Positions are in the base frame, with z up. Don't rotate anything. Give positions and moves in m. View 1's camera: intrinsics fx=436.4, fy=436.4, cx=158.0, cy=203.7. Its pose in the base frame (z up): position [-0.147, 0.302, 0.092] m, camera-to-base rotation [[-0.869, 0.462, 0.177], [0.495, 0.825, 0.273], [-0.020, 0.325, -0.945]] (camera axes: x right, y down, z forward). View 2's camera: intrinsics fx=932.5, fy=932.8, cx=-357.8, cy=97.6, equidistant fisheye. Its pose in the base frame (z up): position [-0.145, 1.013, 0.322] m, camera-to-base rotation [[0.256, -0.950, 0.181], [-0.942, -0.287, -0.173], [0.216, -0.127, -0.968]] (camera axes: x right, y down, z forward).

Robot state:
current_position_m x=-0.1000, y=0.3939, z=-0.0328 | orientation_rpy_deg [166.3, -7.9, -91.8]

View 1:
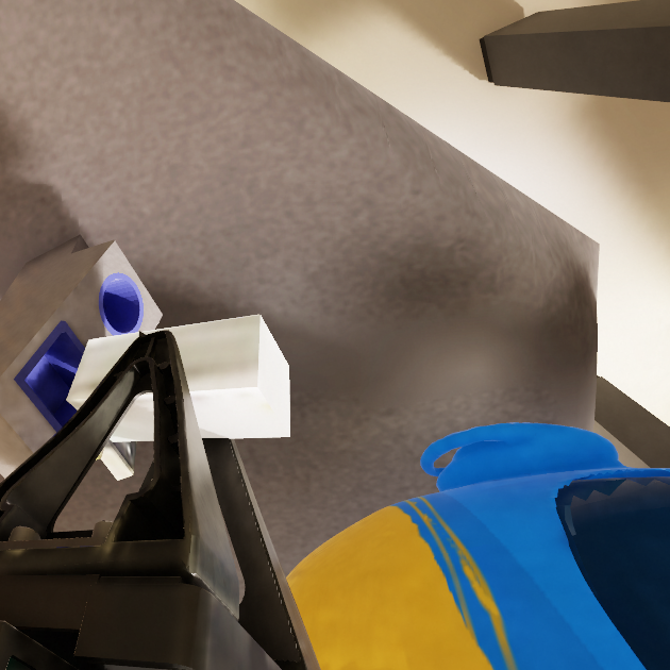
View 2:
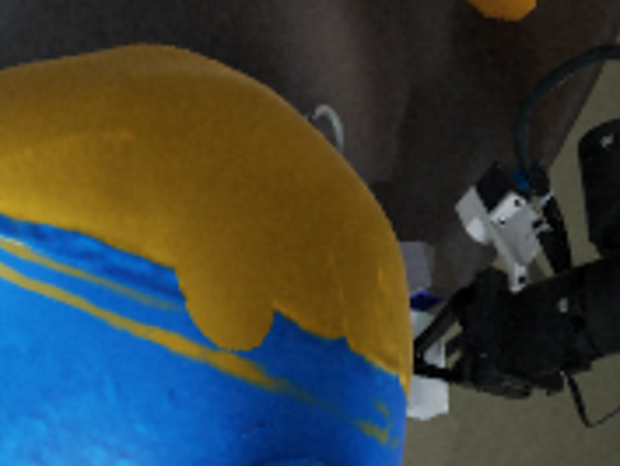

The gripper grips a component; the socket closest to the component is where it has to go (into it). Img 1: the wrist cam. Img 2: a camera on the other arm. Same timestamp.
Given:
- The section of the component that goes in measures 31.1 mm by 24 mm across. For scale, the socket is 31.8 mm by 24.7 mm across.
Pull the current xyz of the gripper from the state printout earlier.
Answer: x=-0.1000, y=0.3939, z=-0.0328
